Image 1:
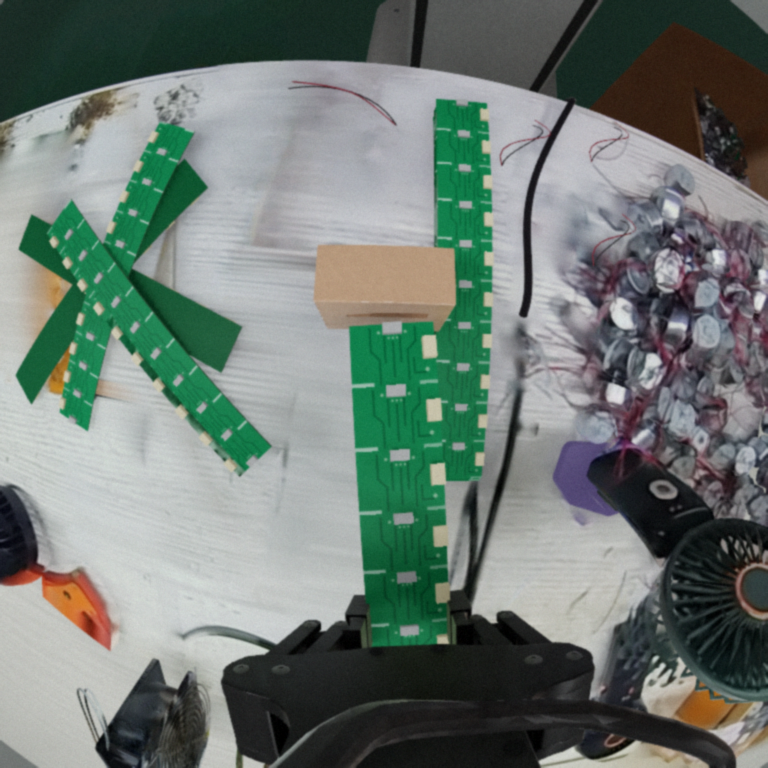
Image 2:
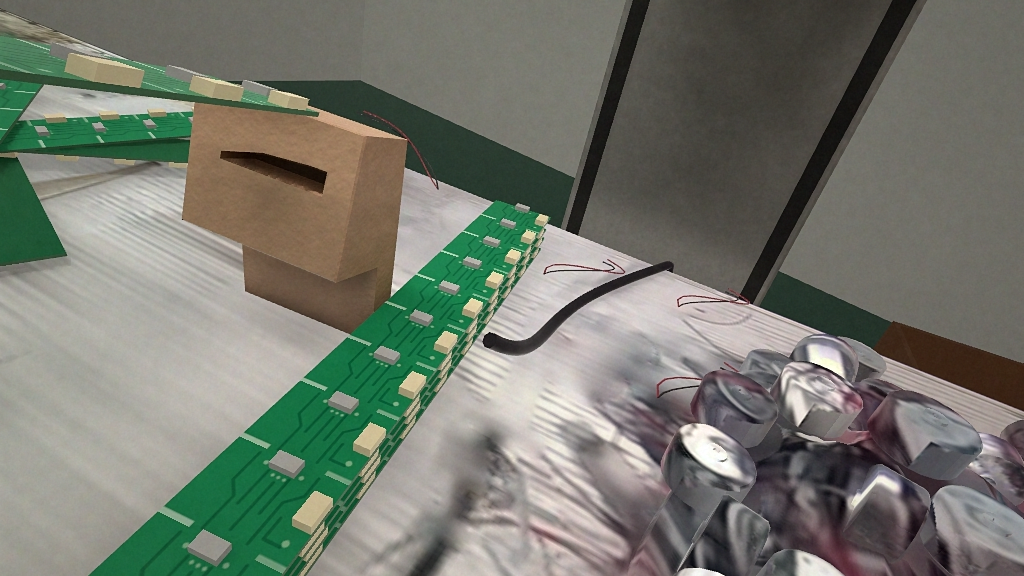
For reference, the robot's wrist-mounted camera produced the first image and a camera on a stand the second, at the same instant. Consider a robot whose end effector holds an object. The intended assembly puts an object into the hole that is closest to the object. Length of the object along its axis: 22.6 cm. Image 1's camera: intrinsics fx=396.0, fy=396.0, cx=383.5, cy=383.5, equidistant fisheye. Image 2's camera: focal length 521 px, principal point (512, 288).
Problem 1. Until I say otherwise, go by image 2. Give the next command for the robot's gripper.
Swing the object's rear end 4.7° away from the camera, pivoting on its leading end. Move the object 18.2 mm down in the image and 5.5 mm away from the camera. Then push it straight in.
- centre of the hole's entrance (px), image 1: (386, 314)
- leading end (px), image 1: (391, 323)
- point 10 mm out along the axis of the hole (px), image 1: (386, 338)
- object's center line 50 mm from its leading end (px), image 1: (400, 463)
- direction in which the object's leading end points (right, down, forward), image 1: [-0.06, -0.99, 0.12]
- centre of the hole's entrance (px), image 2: (272, 164)
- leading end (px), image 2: (264, 92)
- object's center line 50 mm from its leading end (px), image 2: (63, 56)
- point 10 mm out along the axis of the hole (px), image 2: (245, 165)
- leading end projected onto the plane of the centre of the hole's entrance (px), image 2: (287, 96)
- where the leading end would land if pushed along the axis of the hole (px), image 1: (391, 300)
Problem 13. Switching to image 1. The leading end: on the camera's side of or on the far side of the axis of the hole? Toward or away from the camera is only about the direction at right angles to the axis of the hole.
camera's side
